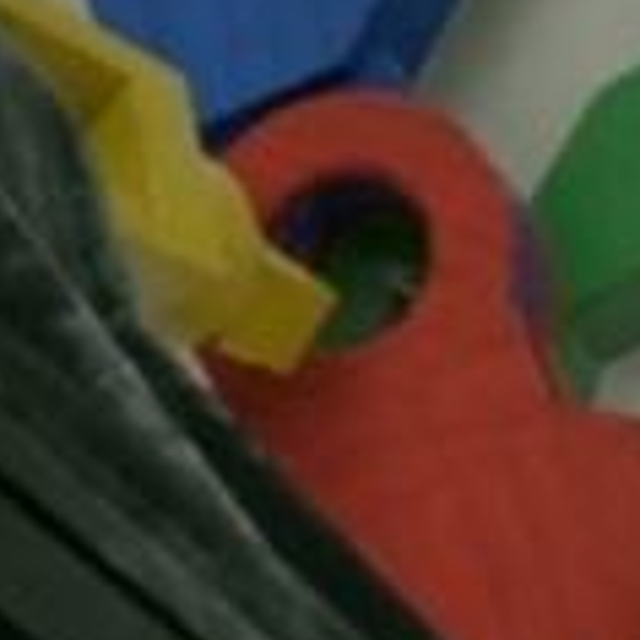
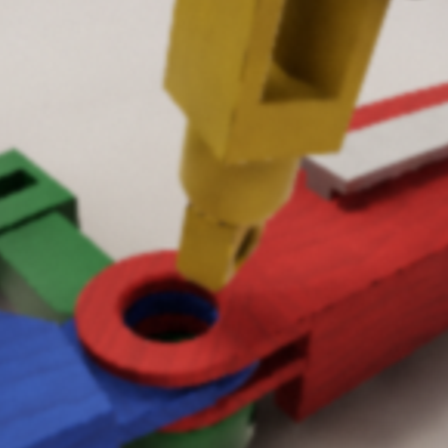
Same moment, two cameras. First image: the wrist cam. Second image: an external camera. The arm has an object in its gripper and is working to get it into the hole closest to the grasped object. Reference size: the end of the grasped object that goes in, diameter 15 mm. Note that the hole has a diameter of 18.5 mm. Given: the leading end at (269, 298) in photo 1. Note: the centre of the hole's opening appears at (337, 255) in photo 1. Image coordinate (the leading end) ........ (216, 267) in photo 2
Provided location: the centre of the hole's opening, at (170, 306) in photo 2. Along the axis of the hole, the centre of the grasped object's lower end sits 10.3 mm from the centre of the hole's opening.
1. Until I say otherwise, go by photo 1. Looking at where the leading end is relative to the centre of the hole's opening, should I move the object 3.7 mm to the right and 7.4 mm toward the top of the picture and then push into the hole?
Not yet. Swing the object's back end 6 degrees to the right and 6 degrees toward the top of the picture, pivoting on its leading end. Then make that move, and slide it straight in.
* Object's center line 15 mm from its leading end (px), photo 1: (191, 263)
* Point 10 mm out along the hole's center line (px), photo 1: (300, 219)
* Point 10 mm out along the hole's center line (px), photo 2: (169, 264)
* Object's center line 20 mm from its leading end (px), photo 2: (235, 177)
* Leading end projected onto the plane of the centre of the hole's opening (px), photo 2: (214, 311)
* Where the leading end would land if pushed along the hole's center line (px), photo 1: (308, 333)

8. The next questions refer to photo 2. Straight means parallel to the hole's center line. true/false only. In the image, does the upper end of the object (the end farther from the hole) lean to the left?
false
